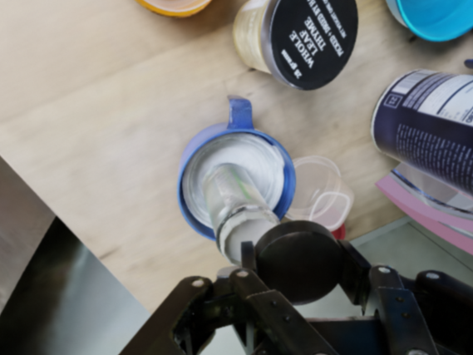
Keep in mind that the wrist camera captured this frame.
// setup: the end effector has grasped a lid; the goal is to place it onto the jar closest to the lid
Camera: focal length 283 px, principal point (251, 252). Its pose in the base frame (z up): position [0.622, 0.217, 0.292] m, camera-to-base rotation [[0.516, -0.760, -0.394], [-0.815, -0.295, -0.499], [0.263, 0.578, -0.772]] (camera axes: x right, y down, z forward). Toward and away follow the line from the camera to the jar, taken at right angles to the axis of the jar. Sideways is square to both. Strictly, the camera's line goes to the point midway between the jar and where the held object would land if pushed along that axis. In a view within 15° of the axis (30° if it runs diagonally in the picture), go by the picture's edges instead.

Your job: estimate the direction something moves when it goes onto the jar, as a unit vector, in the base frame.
[0.00, 0.00, -1.00]

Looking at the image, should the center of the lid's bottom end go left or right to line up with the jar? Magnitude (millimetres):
Left, 18.4 mm

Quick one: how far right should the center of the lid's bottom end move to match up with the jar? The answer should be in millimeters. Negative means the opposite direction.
-18.4

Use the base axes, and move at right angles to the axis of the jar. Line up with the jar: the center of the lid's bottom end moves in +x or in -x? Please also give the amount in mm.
-x, 18.6 mm

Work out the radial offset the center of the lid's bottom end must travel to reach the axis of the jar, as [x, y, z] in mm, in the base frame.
[-18.6, 5.0, 0.0]

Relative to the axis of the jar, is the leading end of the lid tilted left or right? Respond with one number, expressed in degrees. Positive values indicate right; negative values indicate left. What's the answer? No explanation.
+8.6

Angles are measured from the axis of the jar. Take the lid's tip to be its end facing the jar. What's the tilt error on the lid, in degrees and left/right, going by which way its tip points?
8.6° right

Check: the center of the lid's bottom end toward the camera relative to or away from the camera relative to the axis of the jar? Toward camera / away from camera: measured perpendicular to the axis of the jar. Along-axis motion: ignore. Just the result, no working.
Toward

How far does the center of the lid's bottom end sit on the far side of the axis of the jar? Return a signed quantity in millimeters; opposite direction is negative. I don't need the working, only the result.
-5.7

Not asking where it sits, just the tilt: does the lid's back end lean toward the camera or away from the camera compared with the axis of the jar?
Toward

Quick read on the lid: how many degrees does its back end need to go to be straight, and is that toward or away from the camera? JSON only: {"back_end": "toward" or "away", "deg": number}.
{"back_end": "away", "deg": 8.3}

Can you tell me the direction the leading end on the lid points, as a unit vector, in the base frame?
[0.05, -0.20, -0.98]
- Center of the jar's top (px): (252, 244)
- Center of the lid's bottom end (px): (294, 259)
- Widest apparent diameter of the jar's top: 63 px
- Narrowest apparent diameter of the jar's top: 49 px
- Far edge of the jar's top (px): (265, 264)
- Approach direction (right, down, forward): [-0.26, -0.58, 0.77]
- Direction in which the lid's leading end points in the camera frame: [-0.07, -0.54, 0.84]
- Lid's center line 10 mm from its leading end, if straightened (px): (301, 270)
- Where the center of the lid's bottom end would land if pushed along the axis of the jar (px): (273, 225)
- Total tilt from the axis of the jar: 12.0°
